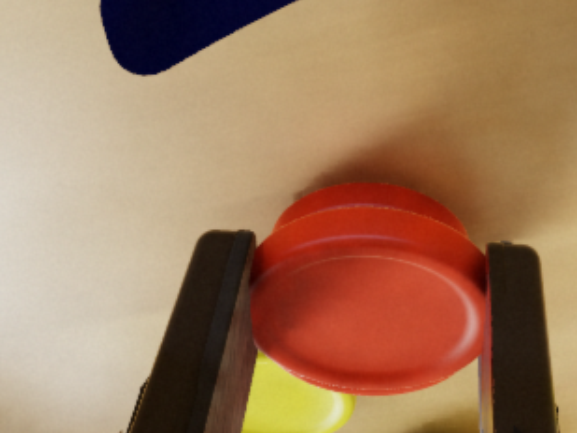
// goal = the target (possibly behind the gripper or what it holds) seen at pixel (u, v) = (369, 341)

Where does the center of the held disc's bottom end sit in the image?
x=372, y=285
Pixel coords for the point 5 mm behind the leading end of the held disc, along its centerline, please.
x=369, y=319
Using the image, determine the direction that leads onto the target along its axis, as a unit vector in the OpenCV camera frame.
[0.00, -0.64, 0.77]
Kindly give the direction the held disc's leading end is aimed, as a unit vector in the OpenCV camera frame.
[0.00, -0.64, 0.77]
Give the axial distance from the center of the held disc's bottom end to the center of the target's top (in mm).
4.3 mm
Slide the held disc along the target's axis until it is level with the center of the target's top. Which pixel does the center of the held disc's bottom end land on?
x=374, y=257
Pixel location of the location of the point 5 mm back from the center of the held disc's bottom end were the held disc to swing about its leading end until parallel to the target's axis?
x=369, y=319
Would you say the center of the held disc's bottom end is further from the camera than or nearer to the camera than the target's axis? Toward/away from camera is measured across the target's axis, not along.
nearer
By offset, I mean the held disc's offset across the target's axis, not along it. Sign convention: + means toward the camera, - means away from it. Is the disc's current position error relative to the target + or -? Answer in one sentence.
The error is +.
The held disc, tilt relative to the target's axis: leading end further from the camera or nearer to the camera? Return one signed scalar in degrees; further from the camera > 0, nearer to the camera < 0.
0
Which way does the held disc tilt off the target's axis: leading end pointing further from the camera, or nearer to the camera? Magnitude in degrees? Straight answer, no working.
0 degrees
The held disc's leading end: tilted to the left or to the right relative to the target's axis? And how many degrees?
0 degrees
